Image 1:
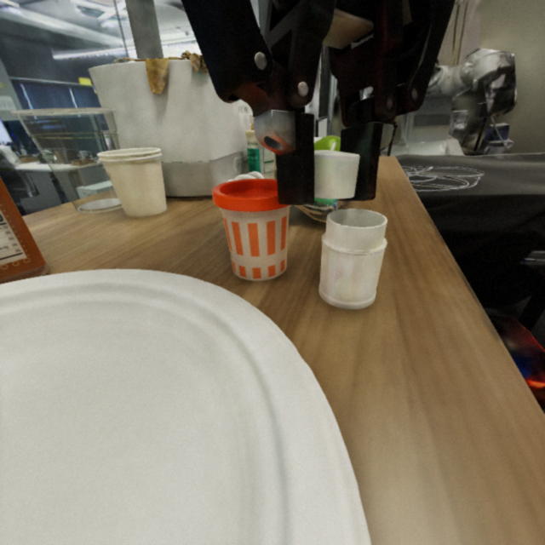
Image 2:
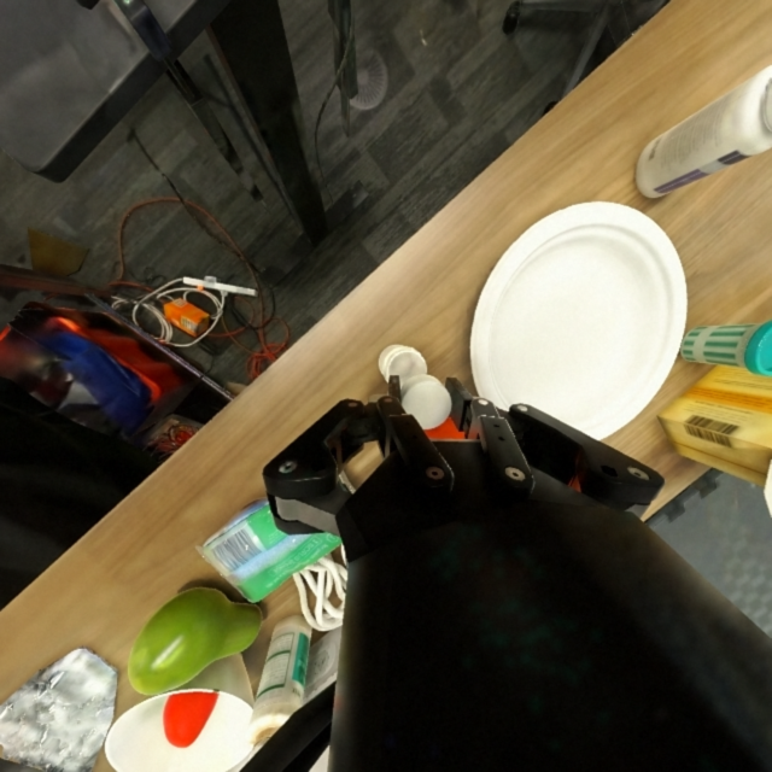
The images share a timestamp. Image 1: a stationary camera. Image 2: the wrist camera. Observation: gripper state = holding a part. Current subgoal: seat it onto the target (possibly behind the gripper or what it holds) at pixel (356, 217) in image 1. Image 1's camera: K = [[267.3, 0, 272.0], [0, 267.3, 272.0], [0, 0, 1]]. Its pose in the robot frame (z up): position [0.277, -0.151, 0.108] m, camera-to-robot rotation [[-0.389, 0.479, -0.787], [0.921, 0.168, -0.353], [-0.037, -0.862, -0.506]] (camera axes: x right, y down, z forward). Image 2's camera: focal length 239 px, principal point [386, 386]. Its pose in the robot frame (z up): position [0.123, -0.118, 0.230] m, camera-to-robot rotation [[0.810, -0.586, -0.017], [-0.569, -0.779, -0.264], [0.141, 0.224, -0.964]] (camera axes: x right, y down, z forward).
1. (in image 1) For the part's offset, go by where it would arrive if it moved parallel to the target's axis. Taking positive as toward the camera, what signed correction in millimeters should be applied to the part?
+5.9 mm
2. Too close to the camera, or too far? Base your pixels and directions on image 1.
Too far.
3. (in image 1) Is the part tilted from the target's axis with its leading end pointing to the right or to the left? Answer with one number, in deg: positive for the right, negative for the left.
-3
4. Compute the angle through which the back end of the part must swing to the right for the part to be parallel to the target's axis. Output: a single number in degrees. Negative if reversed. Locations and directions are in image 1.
-3
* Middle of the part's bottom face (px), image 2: [421, 396]
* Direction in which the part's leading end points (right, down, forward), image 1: [-0.04, 0.91, 0.41]
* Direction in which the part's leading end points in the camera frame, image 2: [-0.02, -0.28, 0.96]
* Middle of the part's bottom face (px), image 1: [322, 194]
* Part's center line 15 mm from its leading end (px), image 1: [325, 163]
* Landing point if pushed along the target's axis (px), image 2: [418, 393]
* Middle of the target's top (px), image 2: [407, 370]
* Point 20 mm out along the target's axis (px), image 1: [361, 176]
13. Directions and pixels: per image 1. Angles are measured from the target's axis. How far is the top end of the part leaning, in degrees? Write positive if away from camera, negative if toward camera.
+7°
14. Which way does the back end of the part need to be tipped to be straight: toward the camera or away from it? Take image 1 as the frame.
The back end needs to be tipped toward the camera.
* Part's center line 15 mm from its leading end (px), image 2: [425, 404]
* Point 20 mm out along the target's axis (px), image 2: [414, 375]
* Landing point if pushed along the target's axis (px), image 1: [321, 212]
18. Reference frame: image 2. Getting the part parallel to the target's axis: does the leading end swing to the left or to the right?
Left
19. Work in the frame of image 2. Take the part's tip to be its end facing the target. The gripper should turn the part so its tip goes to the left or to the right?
So the tip goes to the left.
